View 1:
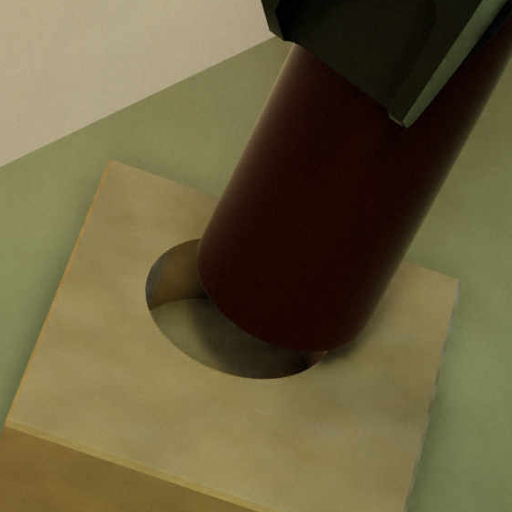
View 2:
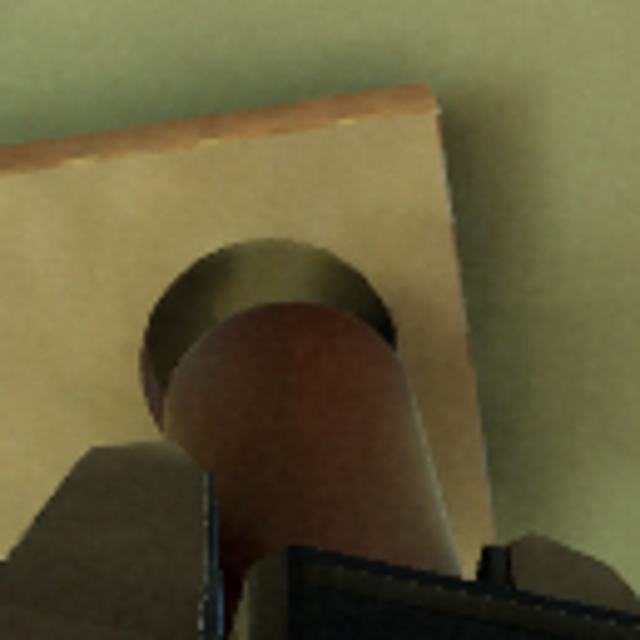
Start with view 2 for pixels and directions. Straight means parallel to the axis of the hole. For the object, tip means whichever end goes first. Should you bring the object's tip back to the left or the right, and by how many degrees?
The right, 2.2°
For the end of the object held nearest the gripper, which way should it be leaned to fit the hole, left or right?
left
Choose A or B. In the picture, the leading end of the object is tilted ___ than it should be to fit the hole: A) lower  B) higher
B
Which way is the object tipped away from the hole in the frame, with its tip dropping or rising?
rising
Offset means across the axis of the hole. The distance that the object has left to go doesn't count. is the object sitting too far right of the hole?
yes
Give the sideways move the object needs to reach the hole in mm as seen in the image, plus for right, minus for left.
-2.1 mm
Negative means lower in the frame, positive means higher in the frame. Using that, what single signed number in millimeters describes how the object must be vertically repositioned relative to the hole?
+4.4 mm
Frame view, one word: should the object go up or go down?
up
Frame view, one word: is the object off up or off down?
down
